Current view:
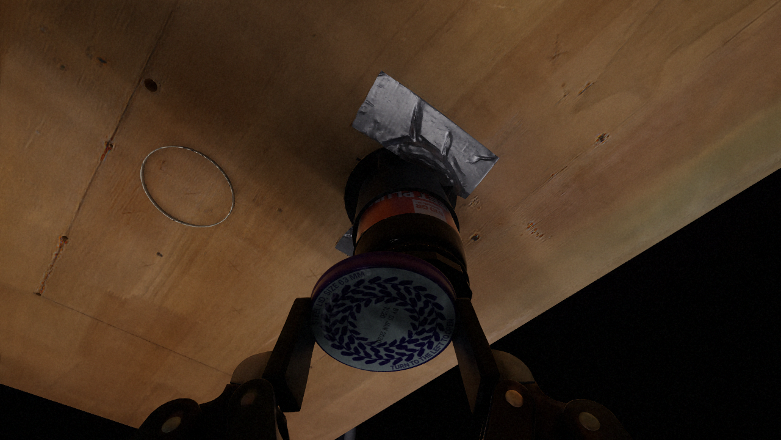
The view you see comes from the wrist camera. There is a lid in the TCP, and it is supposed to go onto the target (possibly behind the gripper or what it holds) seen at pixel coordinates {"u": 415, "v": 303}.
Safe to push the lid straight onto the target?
Not yet. Shift the lid 15.6 mm to the right and 10.8 mm away from the viewer. Then slide it straight on.
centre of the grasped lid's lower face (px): (383, 311)
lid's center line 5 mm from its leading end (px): (383, 319)
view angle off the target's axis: 46°
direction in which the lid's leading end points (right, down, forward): [-0.01, -0.46, 0.89]
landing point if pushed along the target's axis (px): (383, 289)
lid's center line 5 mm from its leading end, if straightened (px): (383, 319)
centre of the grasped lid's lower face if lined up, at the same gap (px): (418, 325)
